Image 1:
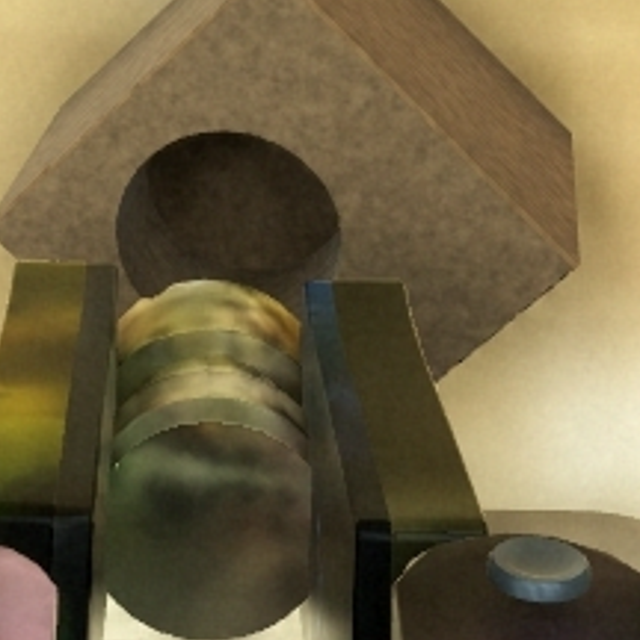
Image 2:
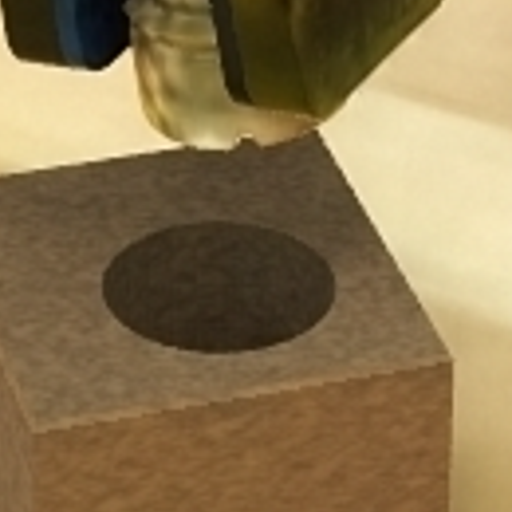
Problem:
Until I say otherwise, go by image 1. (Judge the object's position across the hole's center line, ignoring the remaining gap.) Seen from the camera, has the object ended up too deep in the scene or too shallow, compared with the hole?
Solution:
Too deep
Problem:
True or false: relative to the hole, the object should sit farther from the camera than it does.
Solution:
False
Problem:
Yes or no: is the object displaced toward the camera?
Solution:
No
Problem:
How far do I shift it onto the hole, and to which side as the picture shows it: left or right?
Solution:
1.7 mm to the left
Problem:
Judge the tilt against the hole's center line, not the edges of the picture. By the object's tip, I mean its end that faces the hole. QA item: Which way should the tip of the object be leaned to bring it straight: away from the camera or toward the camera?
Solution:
The tip should be leaned 4° toward the camera.
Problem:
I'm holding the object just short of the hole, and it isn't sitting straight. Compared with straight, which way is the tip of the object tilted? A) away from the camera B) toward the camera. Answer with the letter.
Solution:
A
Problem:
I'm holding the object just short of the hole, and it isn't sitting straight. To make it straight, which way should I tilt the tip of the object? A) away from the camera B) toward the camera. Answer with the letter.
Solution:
B
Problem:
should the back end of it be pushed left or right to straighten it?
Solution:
left
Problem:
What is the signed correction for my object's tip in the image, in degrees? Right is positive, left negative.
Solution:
8°
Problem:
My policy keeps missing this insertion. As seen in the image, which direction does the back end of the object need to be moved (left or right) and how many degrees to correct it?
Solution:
Left, 8 degrees
